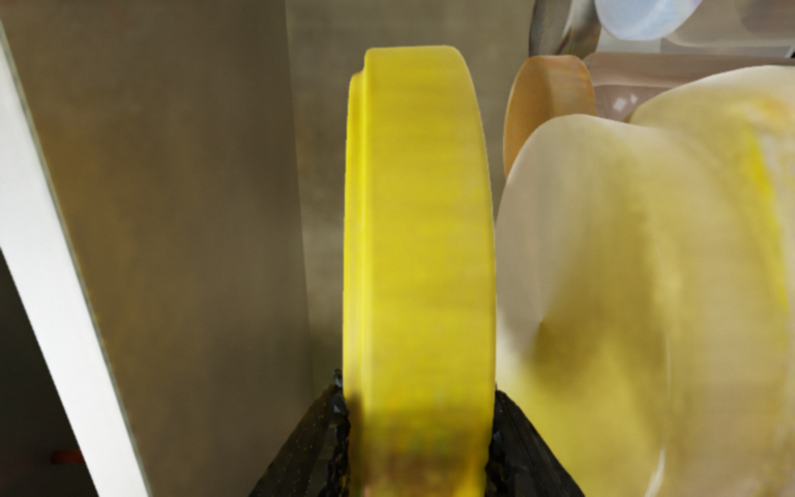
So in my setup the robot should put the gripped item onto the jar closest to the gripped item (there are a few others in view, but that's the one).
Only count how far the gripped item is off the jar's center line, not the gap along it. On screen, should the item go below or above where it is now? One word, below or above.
below
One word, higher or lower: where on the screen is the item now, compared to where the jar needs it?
higher
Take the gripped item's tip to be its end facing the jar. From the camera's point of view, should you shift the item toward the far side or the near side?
The far side
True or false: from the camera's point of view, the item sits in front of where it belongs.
True
